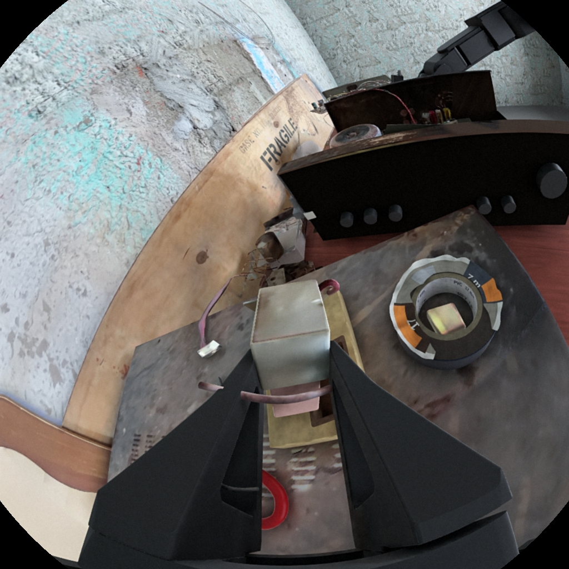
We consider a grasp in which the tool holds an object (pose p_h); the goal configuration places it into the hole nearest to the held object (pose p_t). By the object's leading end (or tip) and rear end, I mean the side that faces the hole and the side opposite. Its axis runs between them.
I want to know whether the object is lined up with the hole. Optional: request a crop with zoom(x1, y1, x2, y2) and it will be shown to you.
zoom(160, 260, 430, 530)
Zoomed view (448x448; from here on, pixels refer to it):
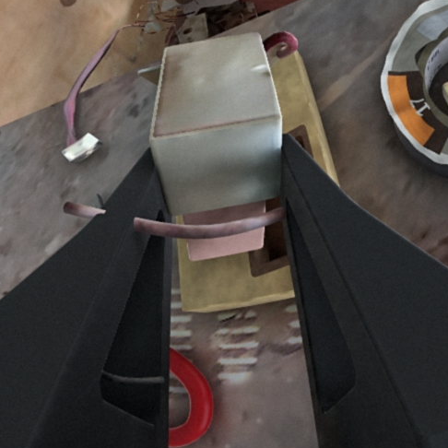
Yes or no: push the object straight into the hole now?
No. Swing the object's rear end 21.0° to the left and 21.4° toward the bottom of the picture, pivoting on its leading end. Shift the object 0.0150 m to the right and 0.0030 m toward the top of the picture. Then push it straight in.
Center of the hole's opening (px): x=280, y=199
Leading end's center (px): x=224, y=208
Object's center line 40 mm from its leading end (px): x=210, y=108
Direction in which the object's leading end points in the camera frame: [0.12, 0.88, 0.47]
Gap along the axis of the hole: 0.0098 m
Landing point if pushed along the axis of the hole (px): x=238, y=215
